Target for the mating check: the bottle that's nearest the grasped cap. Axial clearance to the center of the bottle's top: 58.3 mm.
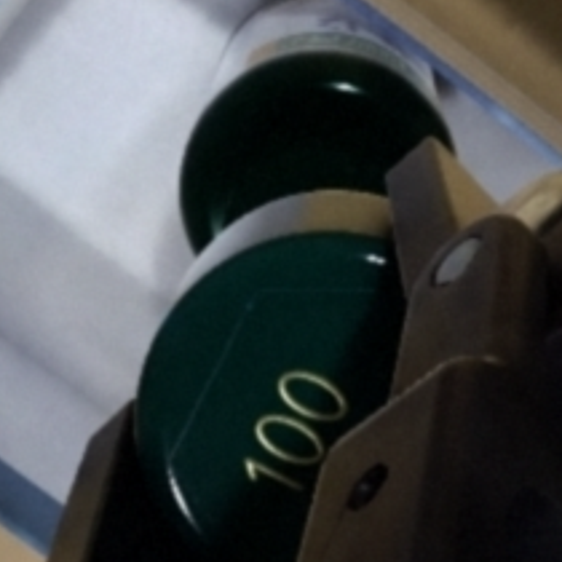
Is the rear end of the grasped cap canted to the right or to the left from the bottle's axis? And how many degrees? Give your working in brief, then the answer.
Leading end at (336, 360)
10 mm back along its center line: (332, 398)
If it were straight, that would be at (336, 401)
The difference has a component of 4.2 px to the left
At about 9.4 px/mm, that's 4.2 / 9.4 = 0.4 mm
Its rear end leans asin(0.4 / 10) = 2° that way, so its leading end points to the right
So: 2° left
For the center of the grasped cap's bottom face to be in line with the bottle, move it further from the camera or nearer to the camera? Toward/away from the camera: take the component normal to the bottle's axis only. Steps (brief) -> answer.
Leading end at (336, 360), bottle at (318, 243)
Gap along the axis ≈ 58.3 mm
Pushed straight on, it lands at (336, 196)
Its miss has a component of 47.4 px nearer to the camera
Scale that way ≈ 6.18 px/mm
Offset = 47.4 / 6.18 = 7.7 mm
So: Further
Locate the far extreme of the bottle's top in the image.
(316, 339)
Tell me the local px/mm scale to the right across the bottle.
6.3
